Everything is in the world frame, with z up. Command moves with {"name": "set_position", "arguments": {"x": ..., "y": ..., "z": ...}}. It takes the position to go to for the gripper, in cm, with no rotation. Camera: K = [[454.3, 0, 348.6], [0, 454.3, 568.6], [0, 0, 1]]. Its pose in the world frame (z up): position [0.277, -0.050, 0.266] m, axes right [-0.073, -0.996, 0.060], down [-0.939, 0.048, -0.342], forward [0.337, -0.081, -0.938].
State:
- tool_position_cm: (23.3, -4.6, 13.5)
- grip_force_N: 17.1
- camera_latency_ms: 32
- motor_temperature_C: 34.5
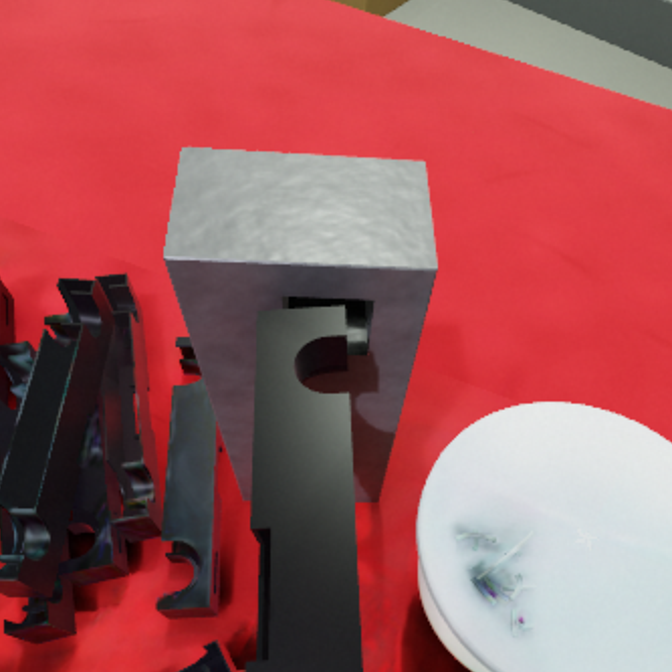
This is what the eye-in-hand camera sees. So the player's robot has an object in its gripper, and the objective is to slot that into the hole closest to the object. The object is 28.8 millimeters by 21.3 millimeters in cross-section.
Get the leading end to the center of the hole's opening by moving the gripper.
{"name": "set_position", "arguments": {"x": 24.4, "y": -5.5, "z": 12.8}}
